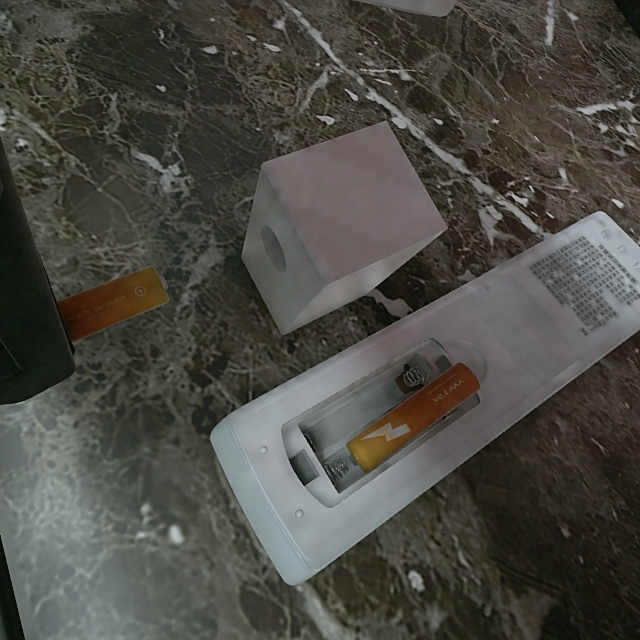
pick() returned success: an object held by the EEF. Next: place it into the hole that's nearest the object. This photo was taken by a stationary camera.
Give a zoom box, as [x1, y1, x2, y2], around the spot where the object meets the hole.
[30, 40, 390, 400]
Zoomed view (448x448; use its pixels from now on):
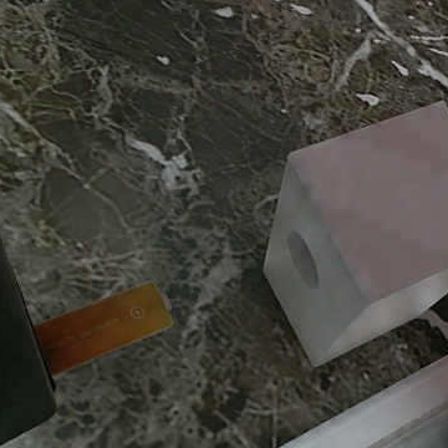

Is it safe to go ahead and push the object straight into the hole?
No. Move the object 3 mm toward the bottom of the picture. Then slide it straight in.
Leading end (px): (168, 300)
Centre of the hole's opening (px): (302, 260)
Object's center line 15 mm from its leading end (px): (94, 330)
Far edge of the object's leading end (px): (167, 301)
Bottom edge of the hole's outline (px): (315, 290)
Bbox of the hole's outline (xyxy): [287, 228, 319, 290]
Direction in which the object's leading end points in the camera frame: [0.85, -0.41, 0.32]
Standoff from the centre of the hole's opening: 30 mm
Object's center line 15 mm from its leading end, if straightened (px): (94, 330)
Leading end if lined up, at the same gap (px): (174, 313)
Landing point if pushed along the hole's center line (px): (298, 247)
